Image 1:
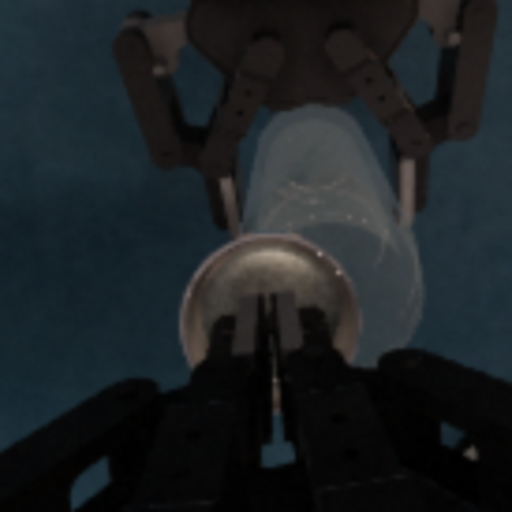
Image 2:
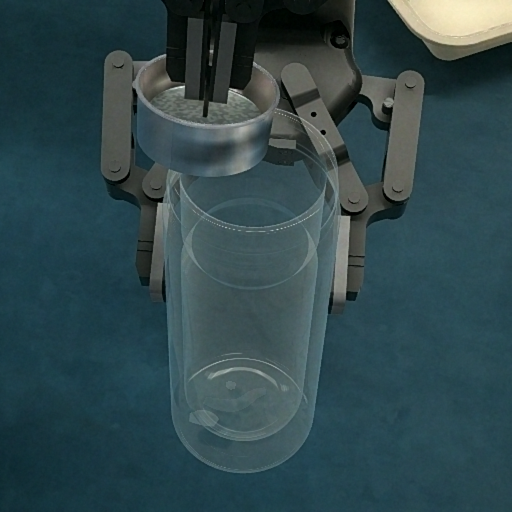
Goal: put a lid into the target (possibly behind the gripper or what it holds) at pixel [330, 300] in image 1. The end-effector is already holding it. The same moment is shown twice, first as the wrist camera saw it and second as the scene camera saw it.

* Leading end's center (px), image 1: [270, 305]
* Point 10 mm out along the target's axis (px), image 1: [332, 315]
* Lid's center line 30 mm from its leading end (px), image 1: [270, 331]
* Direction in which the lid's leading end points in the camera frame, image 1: [-0.02, 0.01, 1.00]
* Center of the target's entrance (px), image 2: [253, 167]
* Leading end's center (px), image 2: [202, 138]
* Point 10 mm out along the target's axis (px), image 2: [254, 149]
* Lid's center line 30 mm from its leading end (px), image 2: [209, 66]
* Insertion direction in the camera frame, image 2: [-0.03, 0.60, 0.80]
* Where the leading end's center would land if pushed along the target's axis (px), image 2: [202, 154]
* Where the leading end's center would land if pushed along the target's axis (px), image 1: [271, 292]

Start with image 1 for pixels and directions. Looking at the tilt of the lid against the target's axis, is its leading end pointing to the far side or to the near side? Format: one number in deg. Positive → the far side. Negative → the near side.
15

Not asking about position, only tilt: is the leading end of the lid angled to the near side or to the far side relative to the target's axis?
Far side

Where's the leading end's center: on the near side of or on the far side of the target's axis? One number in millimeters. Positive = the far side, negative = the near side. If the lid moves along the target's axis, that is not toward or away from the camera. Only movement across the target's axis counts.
-3.1

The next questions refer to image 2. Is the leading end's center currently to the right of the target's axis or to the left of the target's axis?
Left

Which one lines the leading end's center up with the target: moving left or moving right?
Right

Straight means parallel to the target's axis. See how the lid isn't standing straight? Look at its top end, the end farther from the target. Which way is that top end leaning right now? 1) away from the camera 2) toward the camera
1

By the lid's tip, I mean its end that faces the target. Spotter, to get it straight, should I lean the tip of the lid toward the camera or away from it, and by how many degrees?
Away from the camera, 15°
